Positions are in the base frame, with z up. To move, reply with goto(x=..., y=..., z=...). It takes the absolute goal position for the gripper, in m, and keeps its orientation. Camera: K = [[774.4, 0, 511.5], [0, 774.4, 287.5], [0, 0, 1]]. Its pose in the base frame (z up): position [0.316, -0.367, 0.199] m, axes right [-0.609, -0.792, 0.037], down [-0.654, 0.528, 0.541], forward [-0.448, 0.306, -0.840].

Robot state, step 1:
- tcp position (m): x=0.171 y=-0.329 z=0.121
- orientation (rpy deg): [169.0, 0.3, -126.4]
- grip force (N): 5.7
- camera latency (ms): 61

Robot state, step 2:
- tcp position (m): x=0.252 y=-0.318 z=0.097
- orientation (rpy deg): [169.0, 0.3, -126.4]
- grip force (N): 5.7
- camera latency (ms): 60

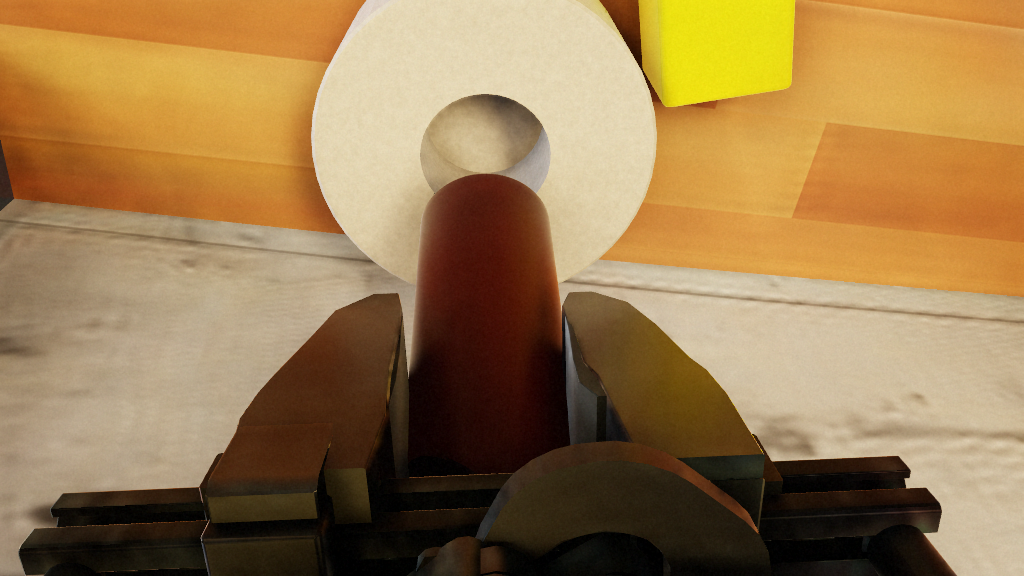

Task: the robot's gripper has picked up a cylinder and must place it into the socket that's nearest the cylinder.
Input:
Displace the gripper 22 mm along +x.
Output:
goto(x=0.274, y=-0.318, z=0.097)
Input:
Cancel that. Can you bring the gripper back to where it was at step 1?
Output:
goto(x=0.171, y=-0.329, z=0.121)
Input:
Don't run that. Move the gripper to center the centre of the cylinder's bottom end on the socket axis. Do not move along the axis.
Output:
goto(x=0.257, y=-0.323, z=0.097)
